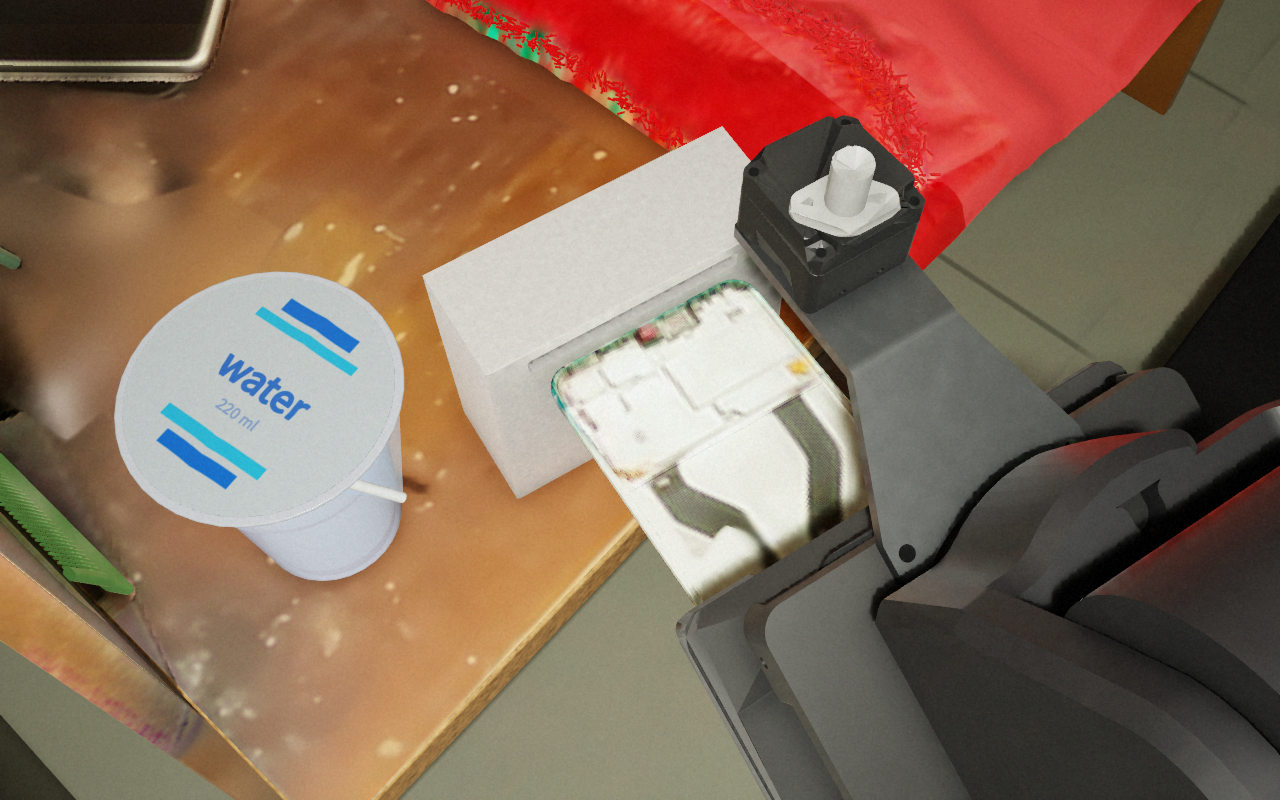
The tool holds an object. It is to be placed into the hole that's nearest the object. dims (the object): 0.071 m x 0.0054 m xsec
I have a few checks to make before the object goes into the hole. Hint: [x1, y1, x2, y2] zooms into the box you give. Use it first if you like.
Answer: [340, 200, 790, 650]
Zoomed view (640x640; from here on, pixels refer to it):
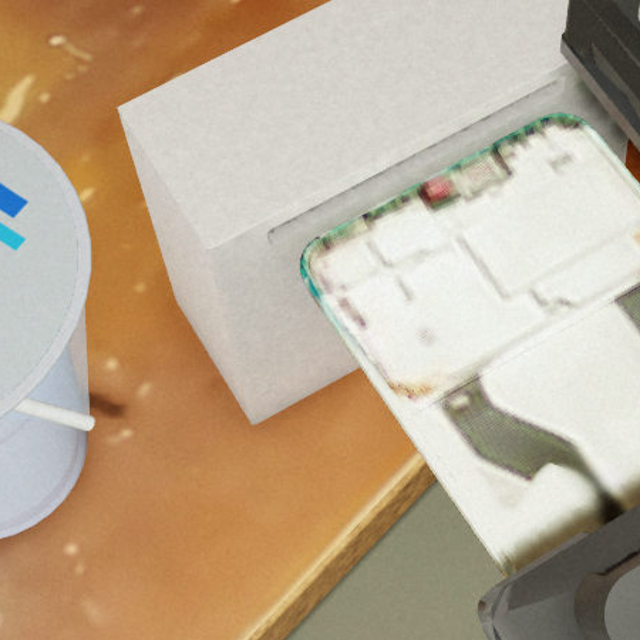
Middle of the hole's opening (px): [419, 160]
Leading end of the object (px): [431, 180]
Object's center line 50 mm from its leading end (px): [561, 352]
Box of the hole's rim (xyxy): [266, 74, 565, 247]
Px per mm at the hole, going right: 4.8
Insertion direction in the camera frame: [-0.52, -0.75, 0.41]
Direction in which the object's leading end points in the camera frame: [-0.52, -0.71, 0.47]
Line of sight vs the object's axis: 60°
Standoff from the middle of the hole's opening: 1.0 mm
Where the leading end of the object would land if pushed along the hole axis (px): [428, 177]
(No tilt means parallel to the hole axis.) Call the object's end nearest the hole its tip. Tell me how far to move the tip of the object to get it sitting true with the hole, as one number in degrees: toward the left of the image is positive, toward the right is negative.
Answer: -2°
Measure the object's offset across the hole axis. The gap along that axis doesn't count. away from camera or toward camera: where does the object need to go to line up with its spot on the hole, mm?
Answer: toward camera, 9.0 mm
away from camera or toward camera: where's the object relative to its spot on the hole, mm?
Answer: away from camera, 9.0 mm
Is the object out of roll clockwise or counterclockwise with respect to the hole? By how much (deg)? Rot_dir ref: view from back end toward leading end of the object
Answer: Clockwise, 1°
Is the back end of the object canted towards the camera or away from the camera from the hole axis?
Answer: Towards
